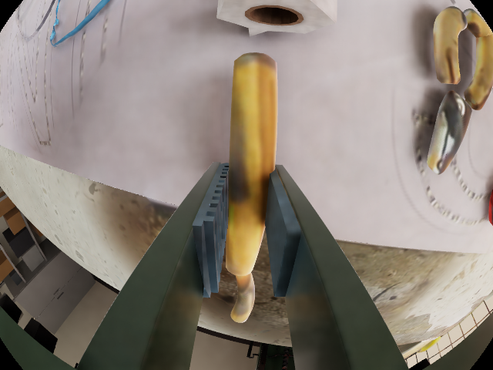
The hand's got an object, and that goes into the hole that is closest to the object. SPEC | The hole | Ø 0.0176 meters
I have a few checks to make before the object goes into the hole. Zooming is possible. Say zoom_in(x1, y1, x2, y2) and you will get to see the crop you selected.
zoom_in(130, 0, 420, 290)
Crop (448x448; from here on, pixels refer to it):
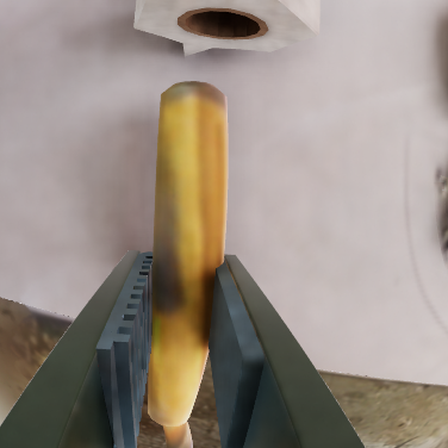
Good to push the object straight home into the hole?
No. Swing the object's back end 7° away from the camera, pivoting on its leading end. Shift the object 5.3 mm right and 3.4 mm toward the camera. Then push it straight in.
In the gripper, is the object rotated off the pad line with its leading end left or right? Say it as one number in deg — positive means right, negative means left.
2
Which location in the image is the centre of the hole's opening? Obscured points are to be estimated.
(222, 25)
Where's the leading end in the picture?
(195, 87)
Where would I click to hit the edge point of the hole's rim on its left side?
(184, 22)
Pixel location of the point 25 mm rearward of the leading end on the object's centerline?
(188, 185)
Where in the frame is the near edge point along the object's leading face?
(195, 78)
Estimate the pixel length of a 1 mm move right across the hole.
4.3
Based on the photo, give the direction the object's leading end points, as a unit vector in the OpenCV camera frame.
[0.07, -0.94, -0.34]
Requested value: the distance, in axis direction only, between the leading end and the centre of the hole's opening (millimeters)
16.1
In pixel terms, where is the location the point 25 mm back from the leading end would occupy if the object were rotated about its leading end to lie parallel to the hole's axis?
(187, 184)
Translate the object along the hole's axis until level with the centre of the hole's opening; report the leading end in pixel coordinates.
(199, 28)
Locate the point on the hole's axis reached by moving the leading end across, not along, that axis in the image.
(218, 86)
